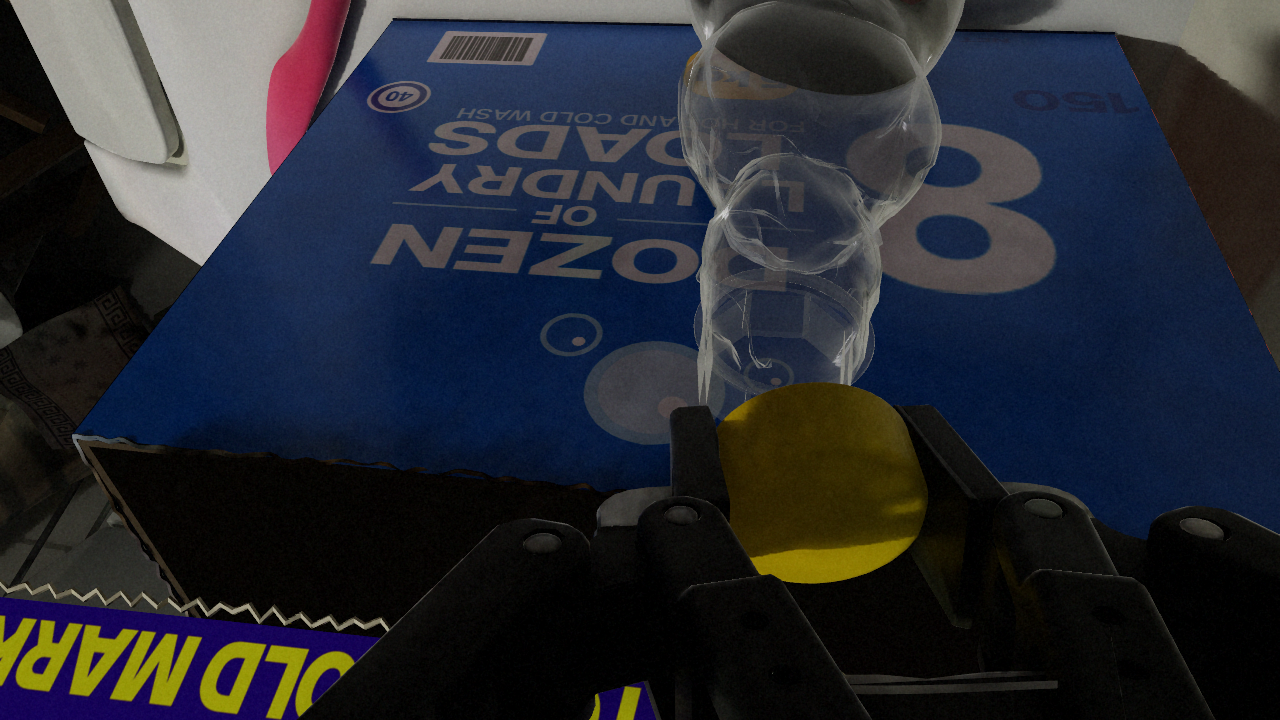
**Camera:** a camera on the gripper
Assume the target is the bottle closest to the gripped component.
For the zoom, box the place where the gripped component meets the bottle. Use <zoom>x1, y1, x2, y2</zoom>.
<zoom>590, 210, 1000, 620</zoom>
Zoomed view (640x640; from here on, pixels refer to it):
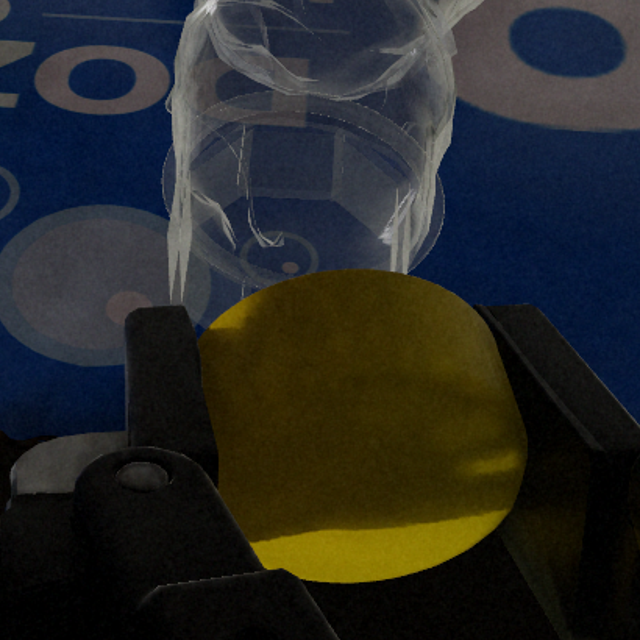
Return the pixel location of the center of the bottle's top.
(286, 277)
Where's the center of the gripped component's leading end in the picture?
(338, 382)
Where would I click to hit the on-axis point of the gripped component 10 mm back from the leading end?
(354, 450)
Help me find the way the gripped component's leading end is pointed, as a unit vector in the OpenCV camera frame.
[-0.03, -0.65, 0.76]
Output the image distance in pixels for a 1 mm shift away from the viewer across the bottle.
5.9
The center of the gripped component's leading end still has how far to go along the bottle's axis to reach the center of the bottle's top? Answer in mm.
16.8 mm
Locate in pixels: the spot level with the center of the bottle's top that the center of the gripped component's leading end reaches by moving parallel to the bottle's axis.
(344, 275)
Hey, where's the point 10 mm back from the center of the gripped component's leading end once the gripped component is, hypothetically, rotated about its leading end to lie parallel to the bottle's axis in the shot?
(334, 453)
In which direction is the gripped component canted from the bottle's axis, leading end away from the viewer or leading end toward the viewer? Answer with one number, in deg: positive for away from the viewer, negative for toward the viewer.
3
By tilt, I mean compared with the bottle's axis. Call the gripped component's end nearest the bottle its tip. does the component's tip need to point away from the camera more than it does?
no
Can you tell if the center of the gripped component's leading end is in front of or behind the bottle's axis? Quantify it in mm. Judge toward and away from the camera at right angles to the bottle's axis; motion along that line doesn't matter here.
1.0 mm in front
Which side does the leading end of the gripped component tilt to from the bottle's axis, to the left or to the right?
left
